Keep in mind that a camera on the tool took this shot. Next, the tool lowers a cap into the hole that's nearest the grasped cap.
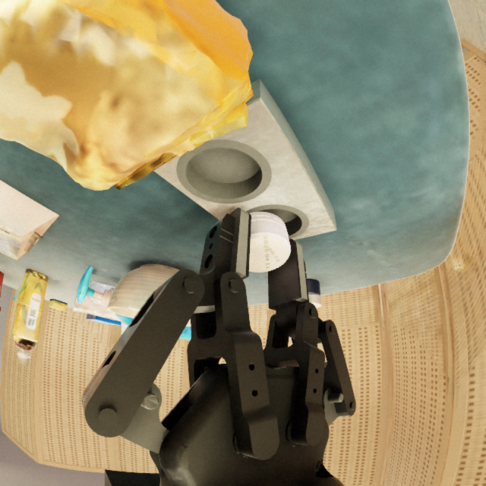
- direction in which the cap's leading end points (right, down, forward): [-0.04, -0.74, 0.67]
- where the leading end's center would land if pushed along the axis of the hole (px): (257, 225)
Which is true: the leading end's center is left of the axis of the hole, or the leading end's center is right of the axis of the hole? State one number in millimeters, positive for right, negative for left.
-8.9
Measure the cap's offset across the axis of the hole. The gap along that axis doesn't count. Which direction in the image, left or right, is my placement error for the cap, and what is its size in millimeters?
Left, 8.9 mm
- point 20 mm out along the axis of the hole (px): (273, 256)
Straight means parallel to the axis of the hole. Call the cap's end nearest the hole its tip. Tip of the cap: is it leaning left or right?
Left.
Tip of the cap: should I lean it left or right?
Right.
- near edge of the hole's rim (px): (273, 208)
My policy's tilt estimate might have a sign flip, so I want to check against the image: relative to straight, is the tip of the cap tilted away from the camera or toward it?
The tip is tilted away from the camera.
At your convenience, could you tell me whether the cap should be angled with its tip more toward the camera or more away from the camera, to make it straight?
Toward
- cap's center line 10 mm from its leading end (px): (259, 246)
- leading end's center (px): (257, 233)
